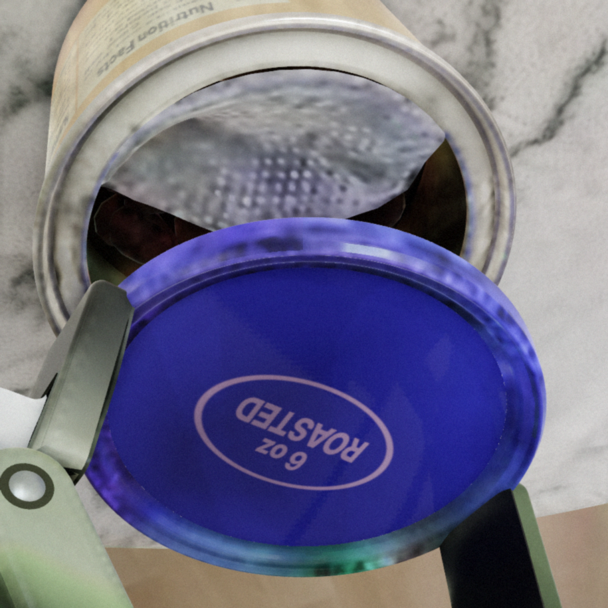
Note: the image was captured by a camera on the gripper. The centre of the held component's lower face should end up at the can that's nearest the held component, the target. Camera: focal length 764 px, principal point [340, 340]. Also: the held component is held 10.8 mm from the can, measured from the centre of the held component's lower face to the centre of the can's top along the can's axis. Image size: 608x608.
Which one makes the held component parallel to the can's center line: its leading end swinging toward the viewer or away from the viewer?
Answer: Toward

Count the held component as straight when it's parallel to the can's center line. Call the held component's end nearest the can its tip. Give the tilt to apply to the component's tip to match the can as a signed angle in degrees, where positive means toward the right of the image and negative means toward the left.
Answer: -11.6°

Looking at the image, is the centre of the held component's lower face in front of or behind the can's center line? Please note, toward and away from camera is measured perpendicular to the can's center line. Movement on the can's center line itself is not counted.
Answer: Behind

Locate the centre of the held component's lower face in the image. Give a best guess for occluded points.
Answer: [309, 415]

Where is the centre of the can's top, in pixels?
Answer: [292, 268]

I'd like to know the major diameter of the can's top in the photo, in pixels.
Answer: 492 px

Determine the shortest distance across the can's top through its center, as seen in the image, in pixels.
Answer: 409 px

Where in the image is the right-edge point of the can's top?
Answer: [519, 194]

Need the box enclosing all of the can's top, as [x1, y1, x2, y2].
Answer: [36, 20, 518, 438]

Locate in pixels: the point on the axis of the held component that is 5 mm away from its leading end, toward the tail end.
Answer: [309, 434]

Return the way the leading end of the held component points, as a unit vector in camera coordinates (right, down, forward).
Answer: [-0.04, -0.64, 0.77]

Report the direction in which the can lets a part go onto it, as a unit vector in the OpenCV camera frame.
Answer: [-0.25, -0.62, 0.74]

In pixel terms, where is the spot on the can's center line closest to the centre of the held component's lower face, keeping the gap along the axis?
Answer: [305, 304]

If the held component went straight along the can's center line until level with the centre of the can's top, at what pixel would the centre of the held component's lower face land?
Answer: [297, 377]
